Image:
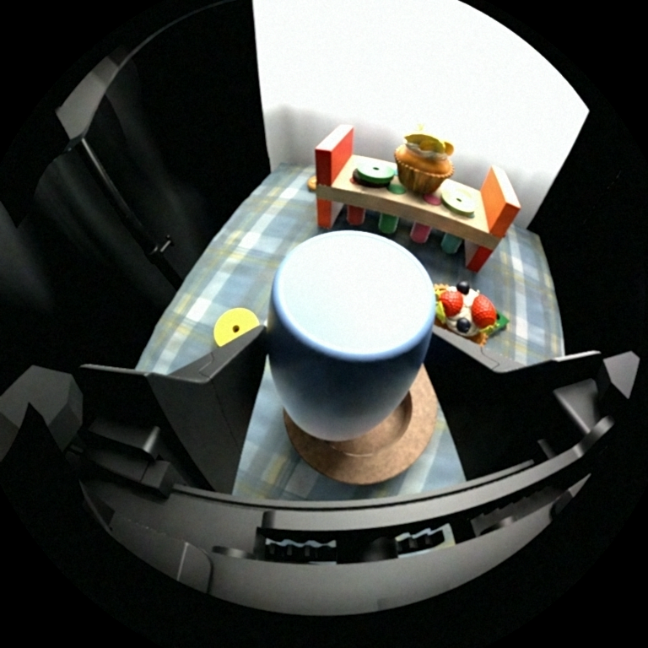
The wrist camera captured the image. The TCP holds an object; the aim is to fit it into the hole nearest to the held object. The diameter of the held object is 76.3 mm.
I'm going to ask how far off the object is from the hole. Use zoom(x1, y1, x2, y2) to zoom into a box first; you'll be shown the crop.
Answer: zoom(190, 190, 520, 520)
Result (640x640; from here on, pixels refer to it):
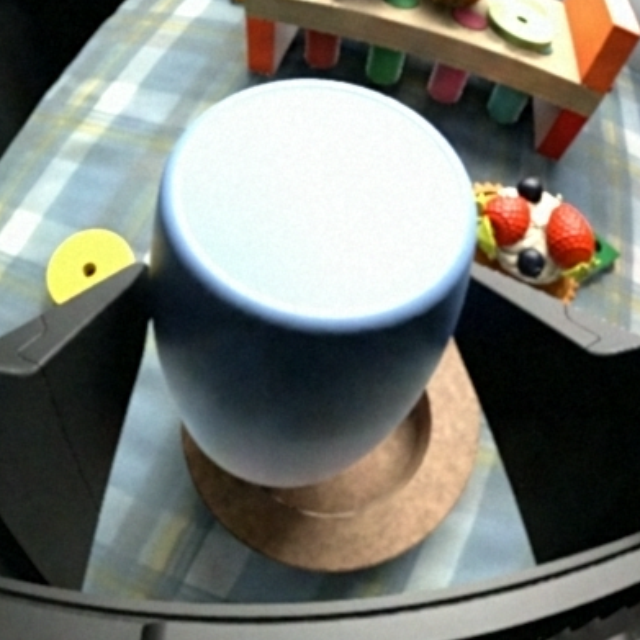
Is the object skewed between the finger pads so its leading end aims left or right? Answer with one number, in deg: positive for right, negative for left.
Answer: -1.0
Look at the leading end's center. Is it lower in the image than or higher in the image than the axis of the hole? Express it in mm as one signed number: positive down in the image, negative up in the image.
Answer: -12.0
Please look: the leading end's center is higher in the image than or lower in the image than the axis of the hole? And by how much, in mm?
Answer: 12.0 mm higher
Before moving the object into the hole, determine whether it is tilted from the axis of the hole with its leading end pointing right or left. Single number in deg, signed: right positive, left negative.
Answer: -1.2
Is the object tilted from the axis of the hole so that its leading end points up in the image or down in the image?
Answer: Down
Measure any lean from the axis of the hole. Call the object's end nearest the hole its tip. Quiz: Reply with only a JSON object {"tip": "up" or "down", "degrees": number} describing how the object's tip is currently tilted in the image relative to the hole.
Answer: {"tip": "down", "degrees": 4.4}
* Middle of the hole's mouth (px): (336, 418)
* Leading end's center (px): (286, 378)
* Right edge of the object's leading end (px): (392, 375)
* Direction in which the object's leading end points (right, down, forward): [-0.01, 0.51, 0.86]
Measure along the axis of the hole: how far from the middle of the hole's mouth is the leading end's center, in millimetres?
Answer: Can't tell exactly when looking along the axis: roughly 13 to 33 mm. A side view would settle it.
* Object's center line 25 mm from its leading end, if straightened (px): (289, 360)
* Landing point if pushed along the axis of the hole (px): (284, 389)
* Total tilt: 4.6°
